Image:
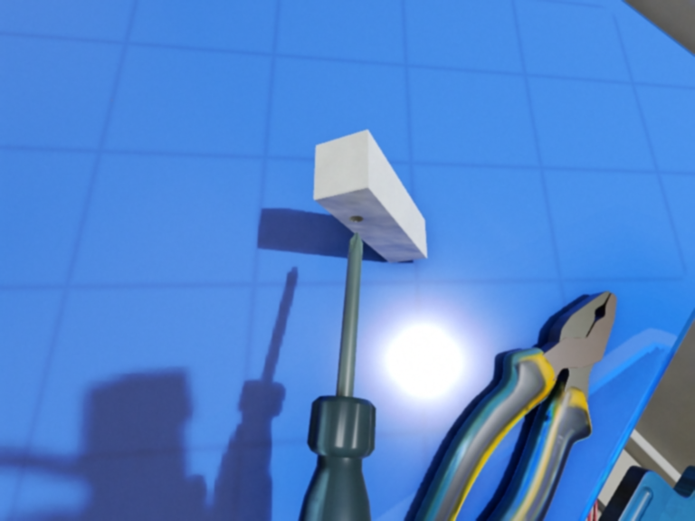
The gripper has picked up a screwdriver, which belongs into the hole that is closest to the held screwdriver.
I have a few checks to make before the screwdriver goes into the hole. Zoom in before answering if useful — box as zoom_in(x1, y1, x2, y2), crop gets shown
zoom_in(290, 190, 410, 310)
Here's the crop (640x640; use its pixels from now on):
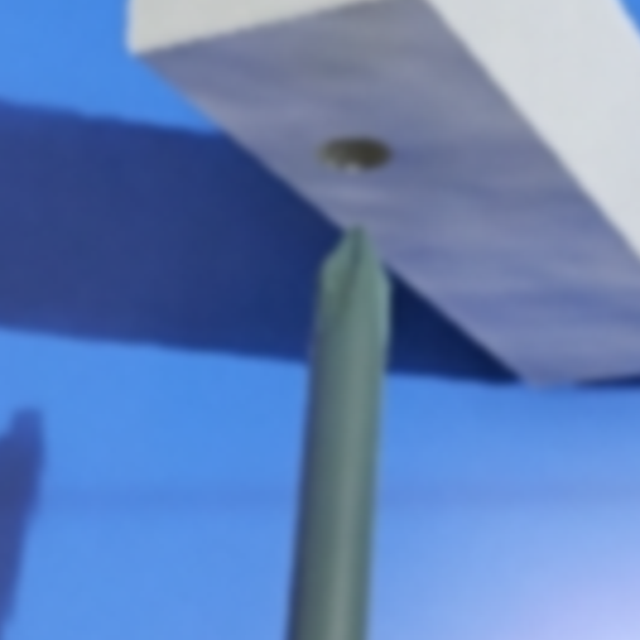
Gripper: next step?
Swing the screwdriver's back end 4° right and 11° farther from the camera, pivoting on its leading end. Move the screwdriver 6 mm farther from the camera. Then slide it straight in.
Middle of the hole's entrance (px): [353, 154]
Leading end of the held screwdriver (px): [357, 230]
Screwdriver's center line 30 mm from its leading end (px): [333, 562]
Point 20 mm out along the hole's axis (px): [353, 370]
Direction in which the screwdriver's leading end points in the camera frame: [0.07, -0.87, 0.48]
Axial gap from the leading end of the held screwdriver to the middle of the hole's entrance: 10 mm
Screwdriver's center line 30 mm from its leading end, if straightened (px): [357, 585]
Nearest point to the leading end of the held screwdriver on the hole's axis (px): [353, 257]
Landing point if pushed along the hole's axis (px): [357, 123]
